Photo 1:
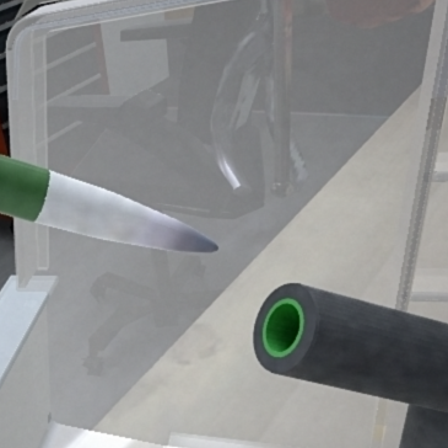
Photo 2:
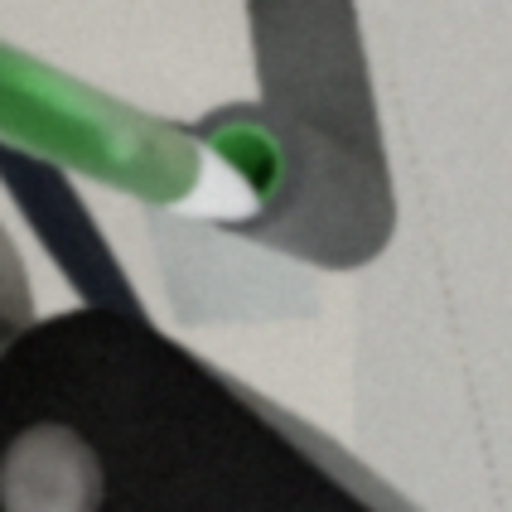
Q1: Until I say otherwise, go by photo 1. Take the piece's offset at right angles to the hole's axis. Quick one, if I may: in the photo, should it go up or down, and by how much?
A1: Down, 10.4 mm
